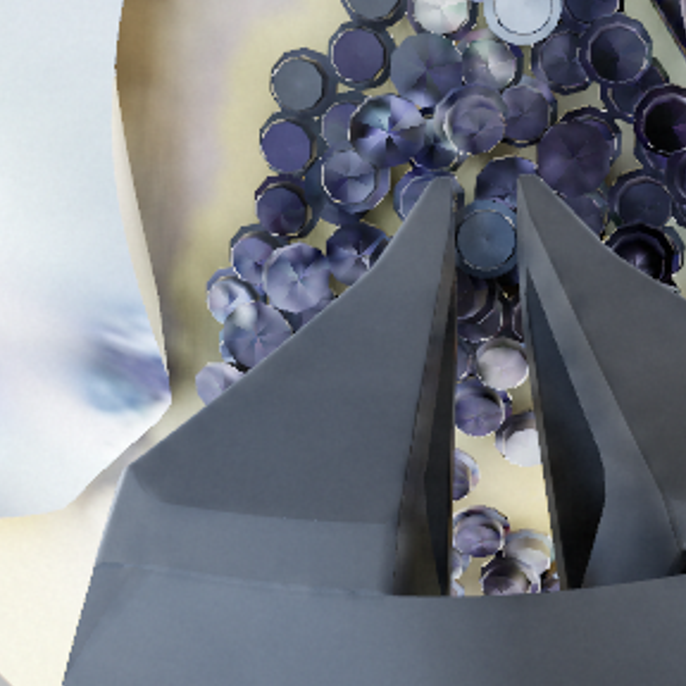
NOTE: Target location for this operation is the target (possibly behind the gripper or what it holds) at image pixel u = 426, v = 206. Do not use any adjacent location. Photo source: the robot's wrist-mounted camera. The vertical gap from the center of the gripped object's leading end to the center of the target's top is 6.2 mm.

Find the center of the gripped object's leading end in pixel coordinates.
(485, 238)
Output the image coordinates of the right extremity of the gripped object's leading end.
(524, 246)
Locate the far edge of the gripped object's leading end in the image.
(477, 277)
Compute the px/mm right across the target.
5.8
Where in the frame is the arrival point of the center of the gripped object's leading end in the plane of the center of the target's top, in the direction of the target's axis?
(485, 228)
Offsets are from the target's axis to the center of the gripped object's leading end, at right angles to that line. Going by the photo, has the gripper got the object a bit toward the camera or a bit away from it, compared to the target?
A bit away from the camera, 1.9 mm.
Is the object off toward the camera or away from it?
away
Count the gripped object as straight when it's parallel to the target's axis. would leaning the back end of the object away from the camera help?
yes
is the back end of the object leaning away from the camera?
no
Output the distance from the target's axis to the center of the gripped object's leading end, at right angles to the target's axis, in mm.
10.9 mm
